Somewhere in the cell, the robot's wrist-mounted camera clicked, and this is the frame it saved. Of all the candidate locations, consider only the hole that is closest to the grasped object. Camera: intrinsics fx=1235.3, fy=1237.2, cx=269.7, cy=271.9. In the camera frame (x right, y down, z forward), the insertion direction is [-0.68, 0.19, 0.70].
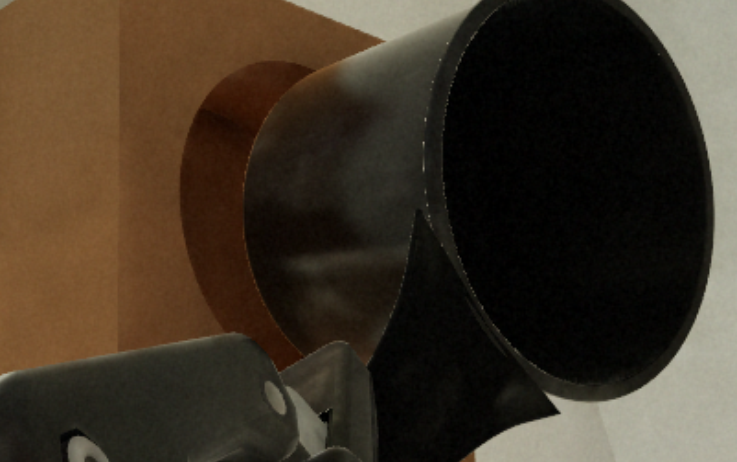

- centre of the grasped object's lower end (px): [367, 225]
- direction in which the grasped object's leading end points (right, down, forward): [-0.59, 0.09, 0.80]
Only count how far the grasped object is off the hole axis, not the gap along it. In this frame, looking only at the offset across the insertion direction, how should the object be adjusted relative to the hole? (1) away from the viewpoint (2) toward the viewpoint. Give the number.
2
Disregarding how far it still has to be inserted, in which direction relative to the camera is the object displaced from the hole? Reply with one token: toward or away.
away
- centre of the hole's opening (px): [311, 224]
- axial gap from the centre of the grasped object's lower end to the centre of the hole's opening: 7 mm
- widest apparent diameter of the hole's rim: 341 px
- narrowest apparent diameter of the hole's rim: 229 px
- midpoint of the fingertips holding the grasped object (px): [356, 460]
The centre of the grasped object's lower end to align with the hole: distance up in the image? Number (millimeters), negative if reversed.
4
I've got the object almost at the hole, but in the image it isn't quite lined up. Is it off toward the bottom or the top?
bottom
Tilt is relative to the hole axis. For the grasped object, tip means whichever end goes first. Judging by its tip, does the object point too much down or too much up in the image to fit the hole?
up
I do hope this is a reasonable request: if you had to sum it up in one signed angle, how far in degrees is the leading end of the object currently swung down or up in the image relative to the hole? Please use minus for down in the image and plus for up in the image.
+4°
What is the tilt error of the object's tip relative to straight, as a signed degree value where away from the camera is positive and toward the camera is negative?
+9°
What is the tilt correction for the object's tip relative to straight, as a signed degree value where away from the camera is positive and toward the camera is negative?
-9°
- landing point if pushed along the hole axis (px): [343, 232]
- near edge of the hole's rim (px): [189, 260]
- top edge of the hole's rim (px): [262, 61]
